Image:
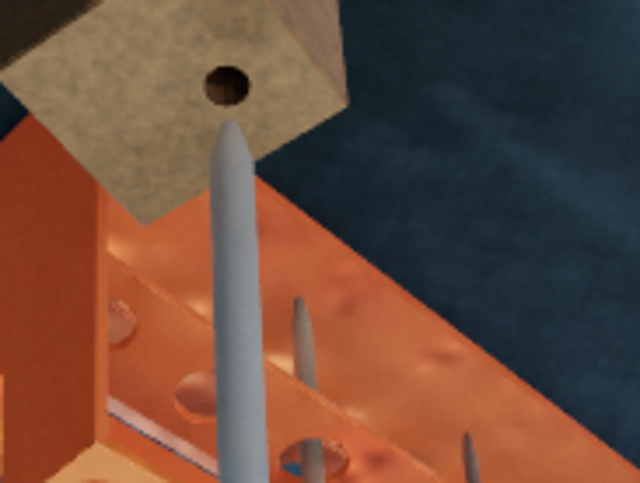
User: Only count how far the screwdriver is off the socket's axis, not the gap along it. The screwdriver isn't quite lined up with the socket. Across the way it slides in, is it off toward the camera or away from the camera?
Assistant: toward
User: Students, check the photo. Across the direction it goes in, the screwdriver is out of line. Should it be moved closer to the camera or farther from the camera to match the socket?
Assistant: Farther
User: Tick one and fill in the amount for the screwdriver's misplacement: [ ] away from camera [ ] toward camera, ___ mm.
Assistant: Toward camera, 1.5 mm
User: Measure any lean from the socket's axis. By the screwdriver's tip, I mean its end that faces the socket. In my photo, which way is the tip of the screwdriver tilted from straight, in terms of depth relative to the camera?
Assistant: Away from the camera
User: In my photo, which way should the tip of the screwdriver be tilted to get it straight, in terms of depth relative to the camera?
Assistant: Toward the camera
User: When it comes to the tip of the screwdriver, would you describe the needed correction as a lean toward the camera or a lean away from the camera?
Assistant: Toward
